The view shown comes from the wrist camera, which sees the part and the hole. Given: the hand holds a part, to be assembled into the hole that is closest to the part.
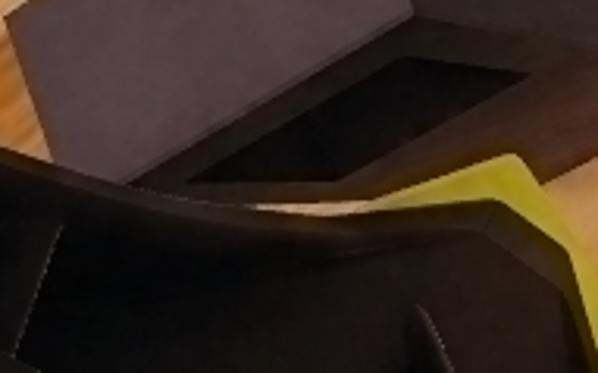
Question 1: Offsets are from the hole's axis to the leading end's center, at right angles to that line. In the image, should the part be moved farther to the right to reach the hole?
Yes
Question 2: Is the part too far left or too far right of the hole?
left
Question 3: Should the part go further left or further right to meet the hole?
right
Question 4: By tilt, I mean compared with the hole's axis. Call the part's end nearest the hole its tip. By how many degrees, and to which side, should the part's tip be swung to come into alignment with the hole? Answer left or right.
9.7 degrees, right
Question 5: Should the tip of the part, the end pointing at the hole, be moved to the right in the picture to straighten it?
Yes
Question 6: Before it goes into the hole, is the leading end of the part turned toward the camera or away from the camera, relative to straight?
away
